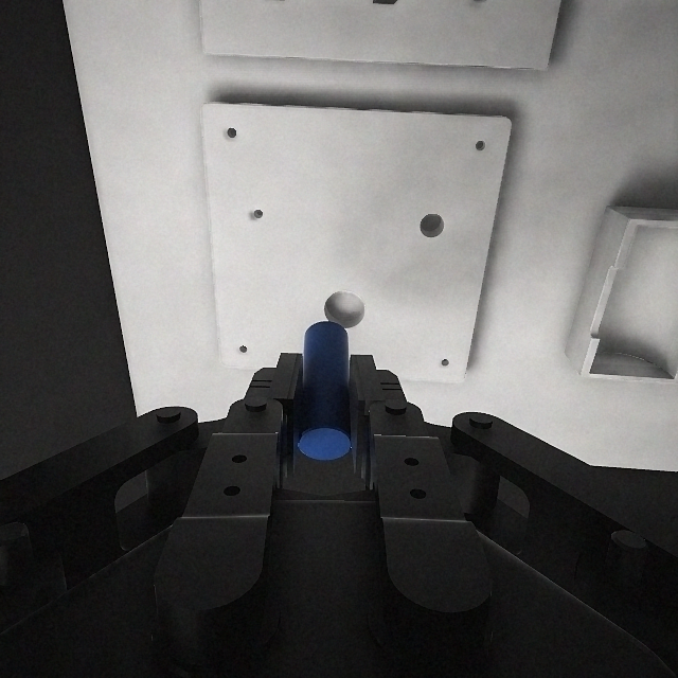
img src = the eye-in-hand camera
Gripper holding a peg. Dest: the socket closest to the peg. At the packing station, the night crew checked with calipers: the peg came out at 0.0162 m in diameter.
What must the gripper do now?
Tilt the peg's tail end 5.8° left and 12.4° towards the camera, pivoting on its leading end. Shift the peg 6 mm right and 1 mm away from the camera. Then slide it straight in.
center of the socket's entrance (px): (344, 309)
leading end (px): (326, 337)
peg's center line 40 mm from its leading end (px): (325, 421)
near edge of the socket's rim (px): (347, 291)
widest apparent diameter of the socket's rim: 41 px
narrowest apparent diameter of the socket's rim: 37 px
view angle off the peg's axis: 40.3°
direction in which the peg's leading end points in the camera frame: [-0.01, -0.65, 0.76]
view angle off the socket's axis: 24.2°
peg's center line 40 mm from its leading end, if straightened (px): (315, 398)
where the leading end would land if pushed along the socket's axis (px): (332, 305)
